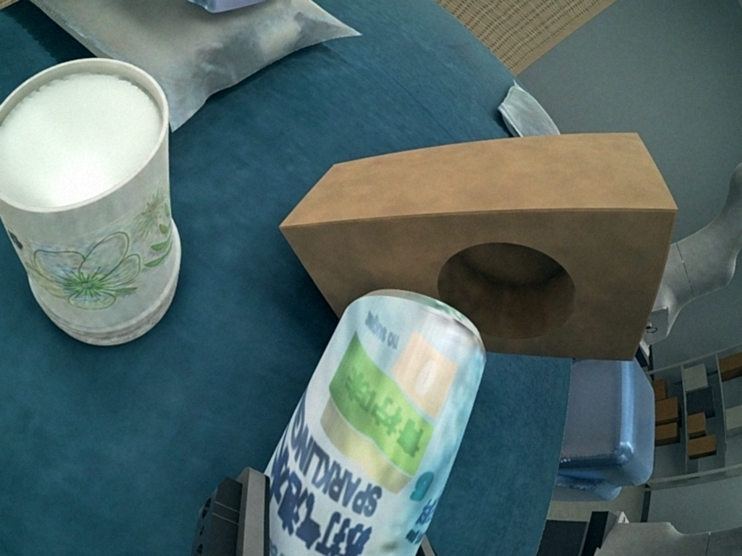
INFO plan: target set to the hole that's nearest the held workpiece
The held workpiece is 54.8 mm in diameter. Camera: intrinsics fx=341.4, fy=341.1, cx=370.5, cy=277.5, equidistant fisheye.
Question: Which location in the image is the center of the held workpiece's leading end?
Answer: (419, 326)
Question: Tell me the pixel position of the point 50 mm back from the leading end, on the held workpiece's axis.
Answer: (367, 452)
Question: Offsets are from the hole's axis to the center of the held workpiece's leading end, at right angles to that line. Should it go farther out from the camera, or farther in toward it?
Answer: Farther in toward the camera, 6.9 mm.
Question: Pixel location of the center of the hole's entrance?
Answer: (505, 297)
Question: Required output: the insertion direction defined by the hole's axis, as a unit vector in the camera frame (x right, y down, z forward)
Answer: [0.38, -0.72, 0.59]
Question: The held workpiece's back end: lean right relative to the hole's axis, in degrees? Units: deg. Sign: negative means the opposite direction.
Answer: -1
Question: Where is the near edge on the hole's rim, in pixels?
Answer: (525, 246)
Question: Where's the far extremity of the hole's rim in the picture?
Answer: (489, 335)
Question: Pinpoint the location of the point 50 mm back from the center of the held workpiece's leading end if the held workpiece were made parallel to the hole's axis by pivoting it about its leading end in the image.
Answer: (368, 451)
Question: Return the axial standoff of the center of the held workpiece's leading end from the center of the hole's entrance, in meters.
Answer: 0.0187 m
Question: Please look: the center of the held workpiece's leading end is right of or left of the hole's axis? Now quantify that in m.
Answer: left, 0.0289 m
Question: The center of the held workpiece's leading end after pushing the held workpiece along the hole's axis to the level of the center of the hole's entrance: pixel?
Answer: (433, 289)
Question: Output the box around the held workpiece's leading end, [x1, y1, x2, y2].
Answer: [359, 287, 482, 356]
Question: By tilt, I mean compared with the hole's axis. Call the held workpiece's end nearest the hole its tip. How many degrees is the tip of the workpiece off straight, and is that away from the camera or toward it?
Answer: 7°, toward the camera
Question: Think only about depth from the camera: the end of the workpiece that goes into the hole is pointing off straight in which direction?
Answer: Toward the camera
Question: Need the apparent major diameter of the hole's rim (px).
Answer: 140 px
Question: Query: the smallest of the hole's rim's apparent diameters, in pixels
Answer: 95 px
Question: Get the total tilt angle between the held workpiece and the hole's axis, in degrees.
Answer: 7°
